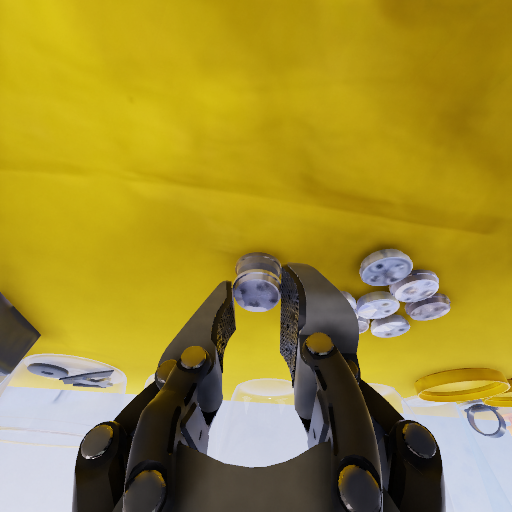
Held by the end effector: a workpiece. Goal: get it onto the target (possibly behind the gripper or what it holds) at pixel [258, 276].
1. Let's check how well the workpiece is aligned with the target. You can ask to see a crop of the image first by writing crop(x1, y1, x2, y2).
crop(190, 220, 290, 320)
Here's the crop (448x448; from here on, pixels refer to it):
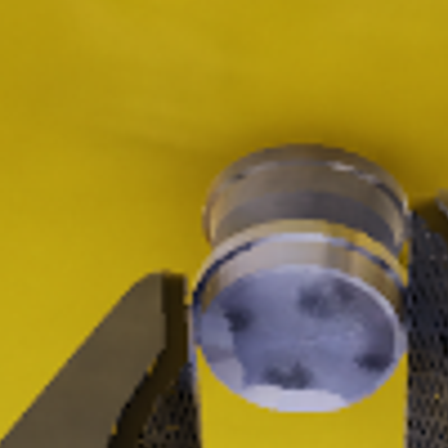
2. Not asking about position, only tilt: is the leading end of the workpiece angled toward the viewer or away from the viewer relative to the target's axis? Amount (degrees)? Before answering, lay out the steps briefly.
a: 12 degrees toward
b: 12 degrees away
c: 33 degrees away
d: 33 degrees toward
Leading end at x=302, y=303
10 mm back along its center line: x=299, y=365
If it were straight, that would be at x=301, y=377
The difference has a component of 10.4 px toward the viewer
At about 4.85 px/mm, that's 10.4 / 4.85 = 2.1 mm
Its back end leans asin(2.1 / 10) = 12° that way, so its leading end points away from the viewer
So: b
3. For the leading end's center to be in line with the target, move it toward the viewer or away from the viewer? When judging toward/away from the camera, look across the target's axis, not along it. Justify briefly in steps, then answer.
Leading end at x=302, y=303, target at x=304, y=251
Gap along the axis ≈ 9.0 mm
Pushed straight on, it lands at x=304, y=242
Its miss has a component of 8.4 px toward the viewer
Scale that way ≈ 5.02 px/mm
Offset = 8.4 / 5.02 = 1.7 mm
So: Away
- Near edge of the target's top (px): x=306, y=189
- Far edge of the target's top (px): x=303, y=305
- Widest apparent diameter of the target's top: 188 px
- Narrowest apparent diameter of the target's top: 116 px
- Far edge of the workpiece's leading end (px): x=300, y=381
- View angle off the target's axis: 52 degrees
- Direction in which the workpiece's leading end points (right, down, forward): [0.04, -0.58, 0.82]
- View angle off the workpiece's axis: 43 degrees
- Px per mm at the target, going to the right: 8.1
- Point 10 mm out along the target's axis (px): x=303, y=318
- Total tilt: 12 degrees
